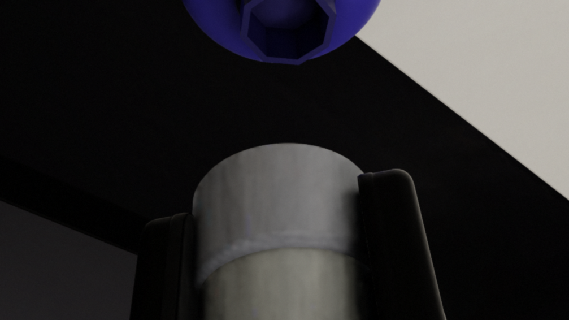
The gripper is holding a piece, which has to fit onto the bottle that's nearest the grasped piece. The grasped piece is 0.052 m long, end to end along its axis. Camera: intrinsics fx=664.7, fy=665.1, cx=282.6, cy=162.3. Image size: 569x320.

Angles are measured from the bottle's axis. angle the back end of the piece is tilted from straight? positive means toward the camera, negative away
-3°

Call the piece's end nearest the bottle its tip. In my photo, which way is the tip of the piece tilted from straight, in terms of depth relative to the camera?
Toward the camera

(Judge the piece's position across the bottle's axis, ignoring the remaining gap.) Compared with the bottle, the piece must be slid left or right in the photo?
Right

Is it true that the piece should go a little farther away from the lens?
Yes

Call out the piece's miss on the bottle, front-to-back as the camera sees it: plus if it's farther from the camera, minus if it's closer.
-6 mm
